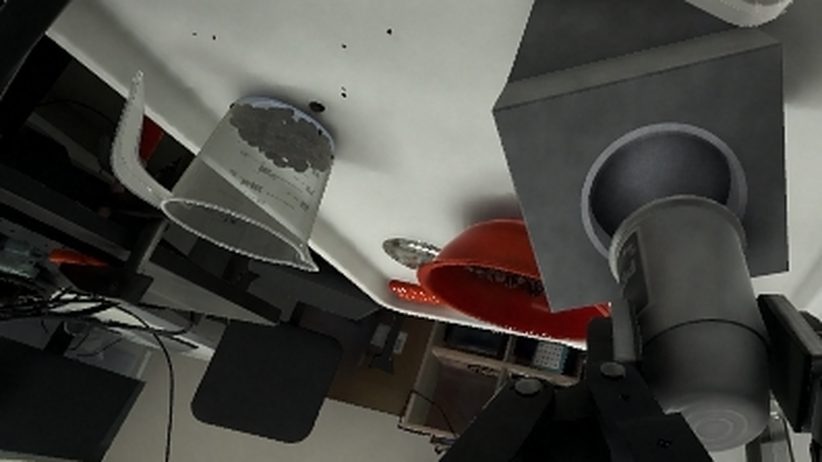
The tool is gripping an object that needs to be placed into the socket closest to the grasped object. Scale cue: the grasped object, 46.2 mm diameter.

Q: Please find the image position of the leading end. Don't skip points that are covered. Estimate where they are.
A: [675, 250]

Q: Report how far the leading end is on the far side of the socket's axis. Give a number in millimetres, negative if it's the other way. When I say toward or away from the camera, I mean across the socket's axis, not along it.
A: 15.4

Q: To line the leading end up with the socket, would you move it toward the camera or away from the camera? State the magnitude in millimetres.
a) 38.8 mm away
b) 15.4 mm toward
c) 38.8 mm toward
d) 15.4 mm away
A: b

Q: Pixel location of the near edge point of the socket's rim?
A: [643, 134]

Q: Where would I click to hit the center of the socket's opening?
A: [663, 205]

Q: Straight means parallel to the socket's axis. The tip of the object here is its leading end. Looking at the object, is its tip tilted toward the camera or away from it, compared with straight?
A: toward

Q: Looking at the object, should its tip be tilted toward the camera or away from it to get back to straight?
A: away

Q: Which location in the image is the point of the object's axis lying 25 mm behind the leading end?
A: [686, 300]

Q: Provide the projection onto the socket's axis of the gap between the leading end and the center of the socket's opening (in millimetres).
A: 5.1 mm

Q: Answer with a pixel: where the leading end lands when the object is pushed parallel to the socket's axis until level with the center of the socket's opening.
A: [673, 243]
